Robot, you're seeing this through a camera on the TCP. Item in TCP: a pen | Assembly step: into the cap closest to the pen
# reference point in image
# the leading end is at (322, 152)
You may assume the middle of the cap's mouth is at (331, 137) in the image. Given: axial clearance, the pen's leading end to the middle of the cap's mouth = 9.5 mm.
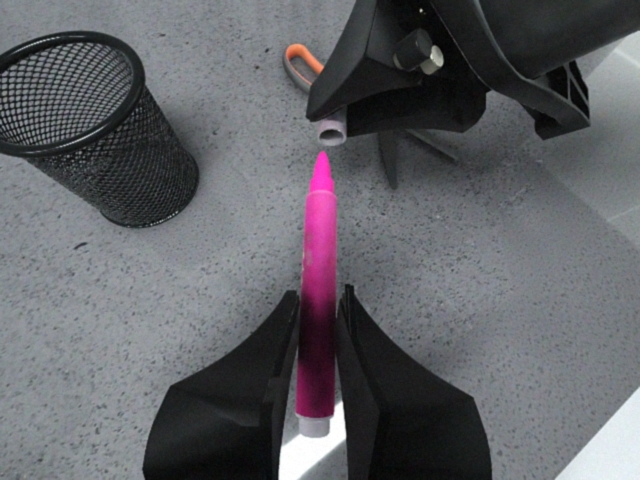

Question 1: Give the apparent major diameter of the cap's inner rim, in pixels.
24 px
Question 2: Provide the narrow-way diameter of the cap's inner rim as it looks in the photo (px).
16 px
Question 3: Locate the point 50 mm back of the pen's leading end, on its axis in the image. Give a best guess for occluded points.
(319, 247)
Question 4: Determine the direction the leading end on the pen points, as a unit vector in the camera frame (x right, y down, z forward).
[0.03, -0.95, 0.31]
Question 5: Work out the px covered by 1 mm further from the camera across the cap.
1.3
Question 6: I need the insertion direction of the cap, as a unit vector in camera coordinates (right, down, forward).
[0.03, -0.94, 0.33]
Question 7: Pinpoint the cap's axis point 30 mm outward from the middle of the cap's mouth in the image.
(330, 189)
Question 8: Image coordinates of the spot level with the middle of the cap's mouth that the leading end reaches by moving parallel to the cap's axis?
(323, 136)
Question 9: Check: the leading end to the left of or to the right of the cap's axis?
left
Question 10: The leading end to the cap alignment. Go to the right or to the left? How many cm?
right, 0.4 cm
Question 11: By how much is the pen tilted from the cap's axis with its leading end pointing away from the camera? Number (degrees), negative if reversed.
-1.3
